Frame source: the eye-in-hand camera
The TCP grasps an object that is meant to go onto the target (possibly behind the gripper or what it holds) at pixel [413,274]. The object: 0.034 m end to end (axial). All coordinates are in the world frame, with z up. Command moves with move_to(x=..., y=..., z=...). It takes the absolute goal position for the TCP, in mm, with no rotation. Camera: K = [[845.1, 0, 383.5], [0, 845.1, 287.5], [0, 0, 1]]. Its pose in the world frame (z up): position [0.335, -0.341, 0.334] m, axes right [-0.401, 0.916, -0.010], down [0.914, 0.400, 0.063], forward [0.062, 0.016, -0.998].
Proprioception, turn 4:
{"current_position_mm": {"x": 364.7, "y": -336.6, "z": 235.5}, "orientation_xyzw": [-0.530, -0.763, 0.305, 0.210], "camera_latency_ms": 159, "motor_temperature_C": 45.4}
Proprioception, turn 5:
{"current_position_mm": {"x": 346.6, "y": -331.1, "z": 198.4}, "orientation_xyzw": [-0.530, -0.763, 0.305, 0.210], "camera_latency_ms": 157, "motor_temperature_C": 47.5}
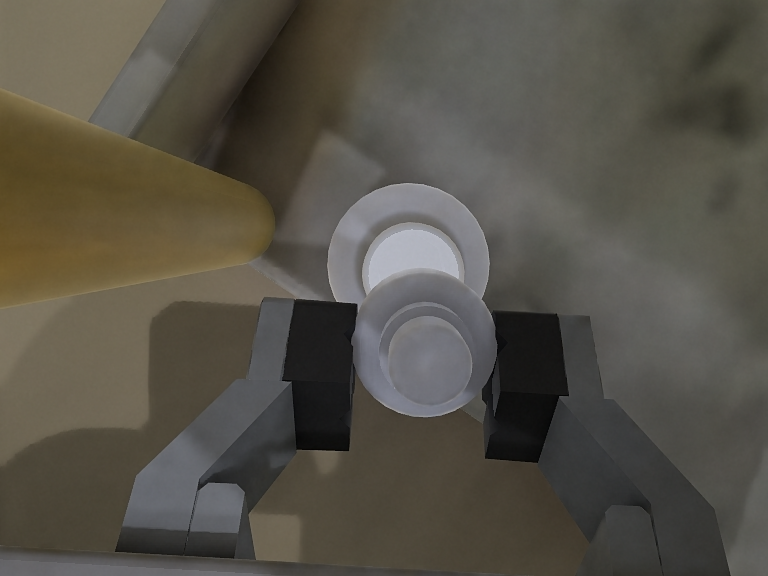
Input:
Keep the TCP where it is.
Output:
move_to(x=346.6, y=-331.1, z=198.4)
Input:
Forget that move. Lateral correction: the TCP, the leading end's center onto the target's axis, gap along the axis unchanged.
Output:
move_to(x=338.2, y=-336.0, z=198.4)
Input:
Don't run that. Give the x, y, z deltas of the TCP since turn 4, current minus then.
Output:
{"x": -18.1, "y": 5.5, "z": -37.1}
